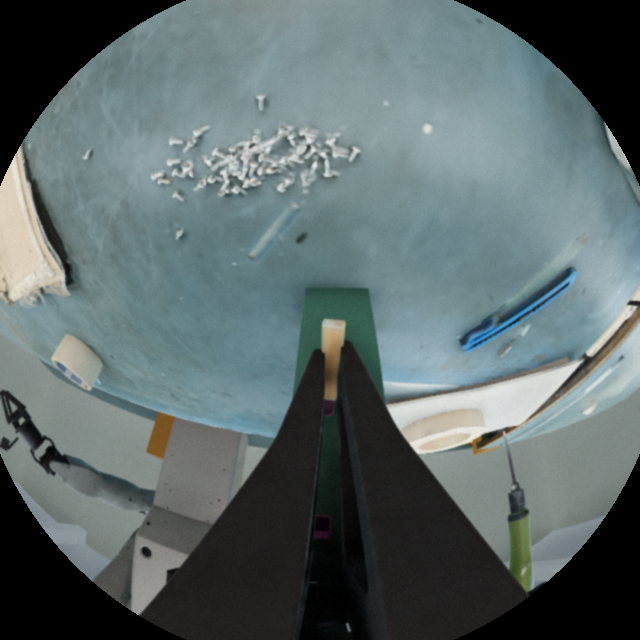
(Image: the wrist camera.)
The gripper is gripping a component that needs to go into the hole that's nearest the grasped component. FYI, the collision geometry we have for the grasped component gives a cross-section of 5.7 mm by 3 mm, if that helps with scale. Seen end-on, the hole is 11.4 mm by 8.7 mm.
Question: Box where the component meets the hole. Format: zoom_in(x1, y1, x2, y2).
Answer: zoom_in(280, 350, 380, 450)
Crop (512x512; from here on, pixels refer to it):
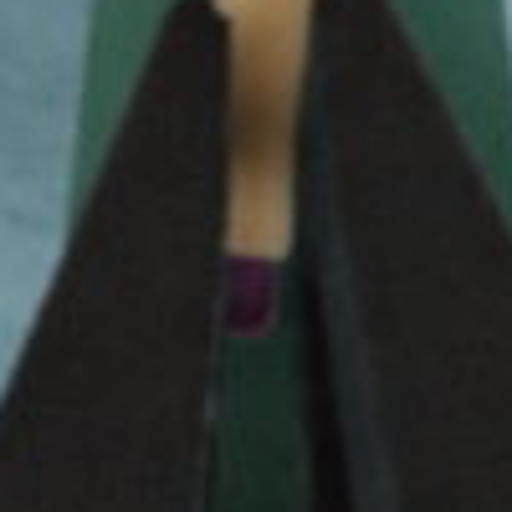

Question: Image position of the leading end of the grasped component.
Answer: (252, 241)

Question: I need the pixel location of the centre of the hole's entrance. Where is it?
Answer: (200, 281)

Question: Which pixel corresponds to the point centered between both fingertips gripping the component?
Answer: (264, 35)

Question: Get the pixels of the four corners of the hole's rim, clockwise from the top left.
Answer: (135, 233), (270, 236), (269, 330), (128, 327)

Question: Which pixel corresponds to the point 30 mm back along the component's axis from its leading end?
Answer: (266, 25)

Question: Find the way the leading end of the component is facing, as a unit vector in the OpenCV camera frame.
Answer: [0.00, 0.67, 0.74]

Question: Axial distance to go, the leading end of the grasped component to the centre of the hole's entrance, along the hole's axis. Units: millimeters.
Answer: 9 mm

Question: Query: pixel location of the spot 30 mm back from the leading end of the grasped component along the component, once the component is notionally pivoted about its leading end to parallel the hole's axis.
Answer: (254, 10)

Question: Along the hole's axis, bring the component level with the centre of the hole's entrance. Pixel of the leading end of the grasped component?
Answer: (251, 285)

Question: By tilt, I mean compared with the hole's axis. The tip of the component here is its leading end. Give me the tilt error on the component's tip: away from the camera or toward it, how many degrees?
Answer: Away from the camera, 2°

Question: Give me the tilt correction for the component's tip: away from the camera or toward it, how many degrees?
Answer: Toward the camera, 2°

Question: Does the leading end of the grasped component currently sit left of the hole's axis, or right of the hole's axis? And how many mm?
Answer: right, 4 mm

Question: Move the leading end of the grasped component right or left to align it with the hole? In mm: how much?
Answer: left, 4 mm
